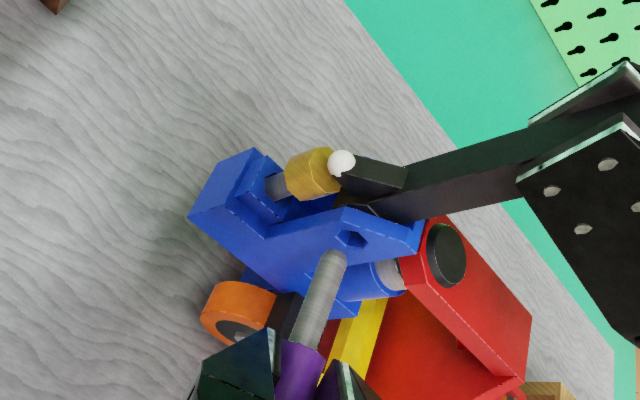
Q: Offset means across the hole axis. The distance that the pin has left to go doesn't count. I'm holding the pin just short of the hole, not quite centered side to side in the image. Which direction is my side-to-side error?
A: Leftward.
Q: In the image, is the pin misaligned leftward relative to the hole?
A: Yes
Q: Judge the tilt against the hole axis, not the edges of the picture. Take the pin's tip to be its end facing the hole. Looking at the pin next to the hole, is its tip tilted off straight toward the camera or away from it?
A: Its tip is tilted off toward the camera.
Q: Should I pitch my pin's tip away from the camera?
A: Yes.
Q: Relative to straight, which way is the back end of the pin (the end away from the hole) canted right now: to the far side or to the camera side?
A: Far side
